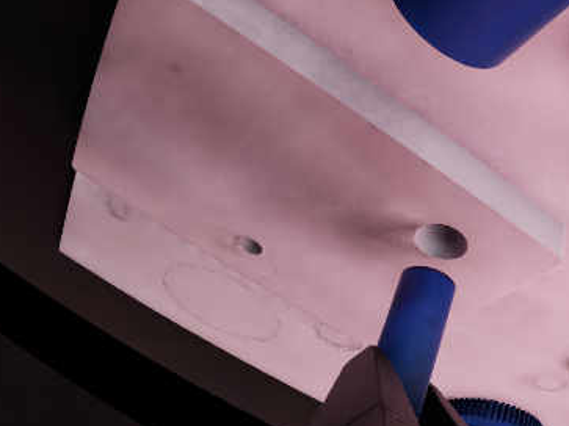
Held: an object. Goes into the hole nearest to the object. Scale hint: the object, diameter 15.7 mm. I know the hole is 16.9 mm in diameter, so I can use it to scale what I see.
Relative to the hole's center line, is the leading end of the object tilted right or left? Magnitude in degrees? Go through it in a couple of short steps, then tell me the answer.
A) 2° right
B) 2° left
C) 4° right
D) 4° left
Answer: Leading end at (428, 281)
20 mm back along its center line: (409, 344)
If it were straight, that would be at (411, 342)
The difference has a component of 2.4 px left
At about 3.87 px/mm, that's 2.4 / 3.87 = 0.6 mm
Its tail end leans asin(0.6 / 20) = 2° that way, so its leading end points right
Answer: A
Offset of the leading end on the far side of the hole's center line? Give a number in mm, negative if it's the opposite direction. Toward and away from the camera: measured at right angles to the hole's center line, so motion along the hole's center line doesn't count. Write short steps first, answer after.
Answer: Leading end at (428, 281), hole at (440, 242)
Gap along the axis ≈ 21.8 mm
Pushed straight in, it lands at (444, 222)
Its miss has a component of 20.1 px towards the camera
Scale that way ≈ 2.07 px/mm
Offset = 20.1 / 2.07 = 9.7 mm
Answer: -9.7
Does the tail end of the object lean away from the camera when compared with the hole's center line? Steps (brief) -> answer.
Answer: If it were straight, the object would be seen about 56° from end-on
It's seen about 60° from end-on
Its tail end leans 60 - 56 = 4° away from the camera, so its leading end points towards the camera
Answer: Yes
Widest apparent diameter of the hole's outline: 54 px
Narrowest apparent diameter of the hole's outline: 33 px
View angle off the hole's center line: 52°
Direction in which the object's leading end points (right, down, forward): [0.27, -0.77, 0.58]
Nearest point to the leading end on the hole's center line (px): (425, 299)
